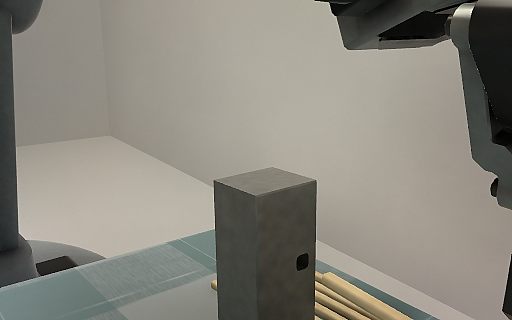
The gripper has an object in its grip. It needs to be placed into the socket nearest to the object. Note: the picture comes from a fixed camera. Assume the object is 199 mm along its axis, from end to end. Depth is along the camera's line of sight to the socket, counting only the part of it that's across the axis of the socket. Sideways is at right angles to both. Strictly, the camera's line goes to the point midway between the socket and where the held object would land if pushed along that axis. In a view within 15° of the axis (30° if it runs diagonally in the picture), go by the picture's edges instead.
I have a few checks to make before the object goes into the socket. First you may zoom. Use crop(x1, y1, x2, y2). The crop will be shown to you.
crop(280, 170, 430, 320)
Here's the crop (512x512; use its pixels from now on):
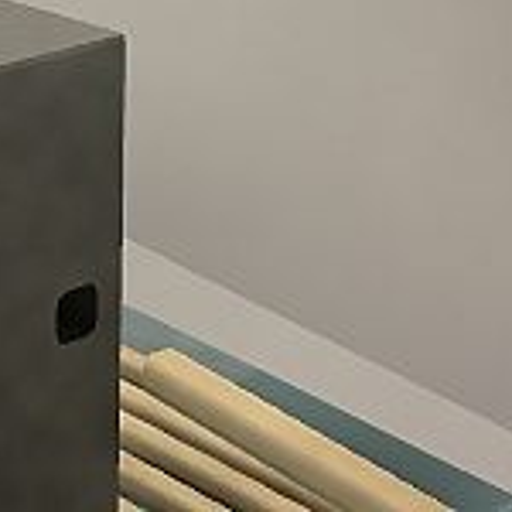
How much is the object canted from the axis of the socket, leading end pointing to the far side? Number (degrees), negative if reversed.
0
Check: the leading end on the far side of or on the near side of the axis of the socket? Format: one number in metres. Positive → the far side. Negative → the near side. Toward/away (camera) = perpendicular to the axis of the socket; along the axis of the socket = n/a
-0.0017
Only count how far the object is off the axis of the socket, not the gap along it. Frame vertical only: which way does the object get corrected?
Toward the top
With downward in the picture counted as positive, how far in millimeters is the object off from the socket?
+2.0 mm
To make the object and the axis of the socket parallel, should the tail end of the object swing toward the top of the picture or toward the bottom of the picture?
up
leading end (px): [155, 368]
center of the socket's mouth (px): [77, 313]
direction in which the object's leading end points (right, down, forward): [-0.59, -0.24, 0.77]
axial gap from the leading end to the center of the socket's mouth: 0.0176 m
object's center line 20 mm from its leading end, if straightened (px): [274, 426]
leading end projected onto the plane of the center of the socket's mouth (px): [63, 323]
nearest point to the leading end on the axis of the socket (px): [169, 358]
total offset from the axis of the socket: 0.0026 m
